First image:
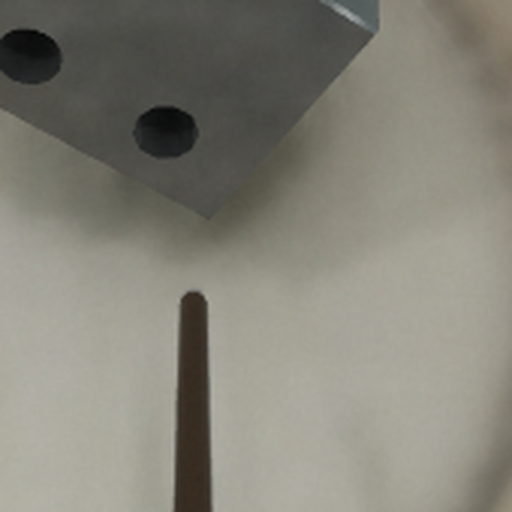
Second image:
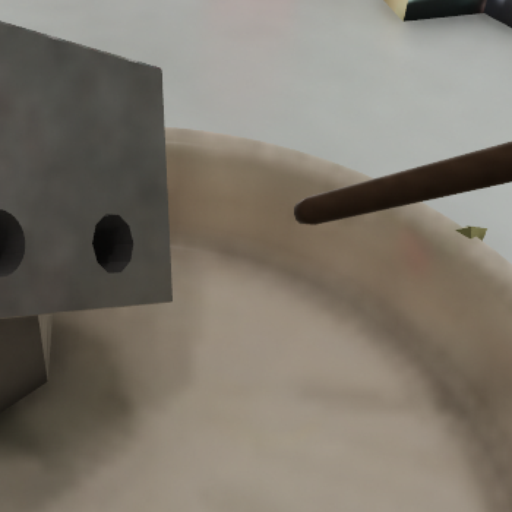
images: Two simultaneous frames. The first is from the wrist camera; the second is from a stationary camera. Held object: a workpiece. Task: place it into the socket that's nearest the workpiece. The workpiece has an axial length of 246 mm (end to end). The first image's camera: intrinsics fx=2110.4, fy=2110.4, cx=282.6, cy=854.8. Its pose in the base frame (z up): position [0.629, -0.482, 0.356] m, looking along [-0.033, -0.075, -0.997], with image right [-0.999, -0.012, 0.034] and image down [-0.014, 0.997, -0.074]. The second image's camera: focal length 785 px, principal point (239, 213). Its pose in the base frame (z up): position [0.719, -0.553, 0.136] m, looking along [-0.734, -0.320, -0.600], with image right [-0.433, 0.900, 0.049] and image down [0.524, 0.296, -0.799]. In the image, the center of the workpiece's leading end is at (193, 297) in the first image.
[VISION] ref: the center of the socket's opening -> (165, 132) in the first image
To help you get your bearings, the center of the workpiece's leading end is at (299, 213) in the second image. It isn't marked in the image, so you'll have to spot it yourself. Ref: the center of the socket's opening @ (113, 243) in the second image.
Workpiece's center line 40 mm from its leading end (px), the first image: (193, 493)
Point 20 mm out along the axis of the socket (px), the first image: (162, 229)
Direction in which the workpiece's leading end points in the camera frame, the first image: [-0.02, -0.79, 0.61]
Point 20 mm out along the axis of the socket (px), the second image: (213, 234)
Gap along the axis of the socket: 32.5 mm
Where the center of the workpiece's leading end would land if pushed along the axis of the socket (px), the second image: (130, 230)
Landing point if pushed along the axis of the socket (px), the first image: (197, 136)
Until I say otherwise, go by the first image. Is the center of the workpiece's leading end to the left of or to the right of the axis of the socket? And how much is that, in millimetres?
Right, 4.7 mm
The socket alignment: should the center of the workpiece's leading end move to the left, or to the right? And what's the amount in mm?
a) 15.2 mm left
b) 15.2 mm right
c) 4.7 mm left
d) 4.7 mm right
c
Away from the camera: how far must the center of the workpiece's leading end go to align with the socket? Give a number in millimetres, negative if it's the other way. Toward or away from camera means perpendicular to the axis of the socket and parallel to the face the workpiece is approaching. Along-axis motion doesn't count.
-0.3
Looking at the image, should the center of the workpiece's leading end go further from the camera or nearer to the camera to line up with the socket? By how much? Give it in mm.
Nearer, 0.3 mm
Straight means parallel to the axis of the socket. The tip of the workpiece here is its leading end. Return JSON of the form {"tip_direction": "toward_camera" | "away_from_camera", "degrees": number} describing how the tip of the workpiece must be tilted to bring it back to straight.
{"tip_direction": "toward_camera", "degrees": 7.5}
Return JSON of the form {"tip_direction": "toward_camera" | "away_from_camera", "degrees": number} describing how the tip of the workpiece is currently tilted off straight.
{"tip_direction": "away_from_camera", "degrees": 7.5}
